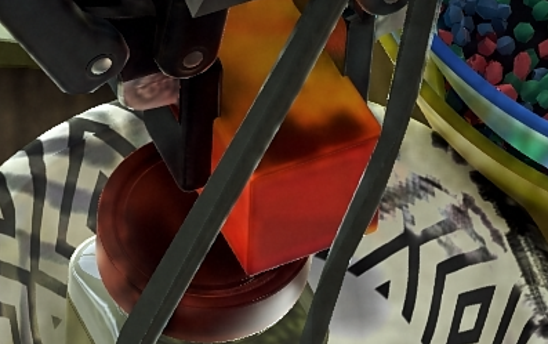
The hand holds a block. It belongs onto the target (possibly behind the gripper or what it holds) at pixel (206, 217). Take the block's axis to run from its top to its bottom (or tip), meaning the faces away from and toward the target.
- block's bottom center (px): x=248, y=149
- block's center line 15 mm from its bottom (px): x=250, y=99
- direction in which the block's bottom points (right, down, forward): [-0.01, 0.65, 0.76]
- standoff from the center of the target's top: 8.2 mm
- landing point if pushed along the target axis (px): x=245, y=173
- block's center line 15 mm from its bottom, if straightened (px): x=254, y=104
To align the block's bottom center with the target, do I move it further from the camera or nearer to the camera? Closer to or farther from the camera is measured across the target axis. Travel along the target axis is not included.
nearer
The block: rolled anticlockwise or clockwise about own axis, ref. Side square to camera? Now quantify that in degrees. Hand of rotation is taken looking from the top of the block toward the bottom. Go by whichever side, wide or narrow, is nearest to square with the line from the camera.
27° anticlockwise
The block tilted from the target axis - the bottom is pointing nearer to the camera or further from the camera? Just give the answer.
nearer
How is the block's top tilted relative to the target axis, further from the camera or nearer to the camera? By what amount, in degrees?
4° further
